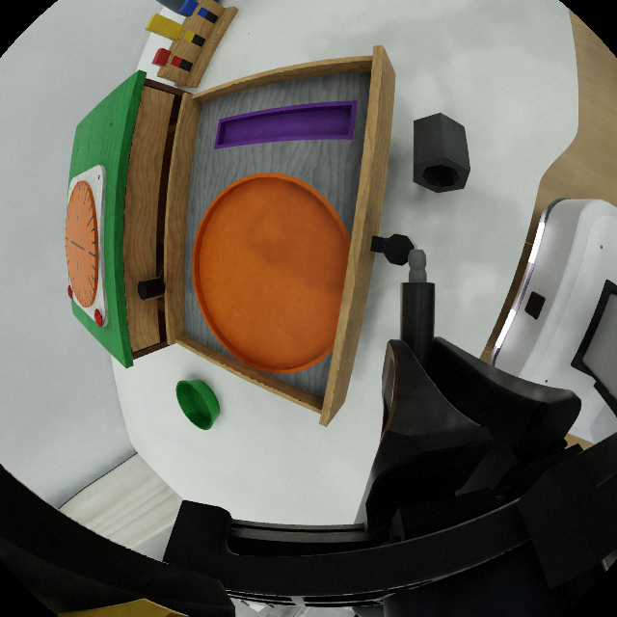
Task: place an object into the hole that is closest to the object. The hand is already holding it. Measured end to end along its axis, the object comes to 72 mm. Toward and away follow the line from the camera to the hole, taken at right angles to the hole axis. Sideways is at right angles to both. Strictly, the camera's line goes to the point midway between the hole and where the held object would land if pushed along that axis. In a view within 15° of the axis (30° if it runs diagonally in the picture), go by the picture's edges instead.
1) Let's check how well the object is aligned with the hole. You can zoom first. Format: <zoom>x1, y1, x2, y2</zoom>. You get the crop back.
<zoom>220, 70, 570, 420</zoom>
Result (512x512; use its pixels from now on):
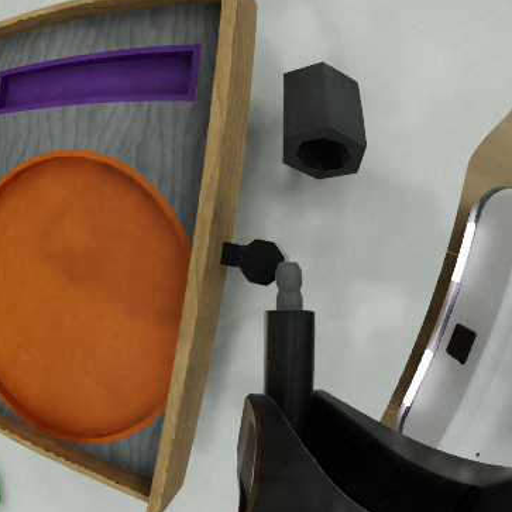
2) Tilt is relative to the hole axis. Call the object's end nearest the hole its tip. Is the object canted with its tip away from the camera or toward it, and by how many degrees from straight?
Tip toward the camera, 13°
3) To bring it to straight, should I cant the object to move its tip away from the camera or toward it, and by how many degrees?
Tip away from the camera, 13°
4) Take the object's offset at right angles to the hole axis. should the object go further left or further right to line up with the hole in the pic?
further right
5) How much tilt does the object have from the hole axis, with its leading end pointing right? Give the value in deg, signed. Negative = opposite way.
-6
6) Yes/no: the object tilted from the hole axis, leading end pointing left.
yes
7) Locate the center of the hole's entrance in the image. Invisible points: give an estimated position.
[323, 155]
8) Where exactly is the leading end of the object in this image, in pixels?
[288, 263]
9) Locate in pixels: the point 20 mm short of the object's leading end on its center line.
[289, 331]
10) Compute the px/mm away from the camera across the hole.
1.7
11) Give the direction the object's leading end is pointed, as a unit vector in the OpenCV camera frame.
[0.00, -1.00, -0.05]
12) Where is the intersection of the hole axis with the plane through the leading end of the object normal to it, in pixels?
[322, 271]
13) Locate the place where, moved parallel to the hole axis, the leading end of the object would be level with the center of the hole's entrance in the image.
[293, 146]
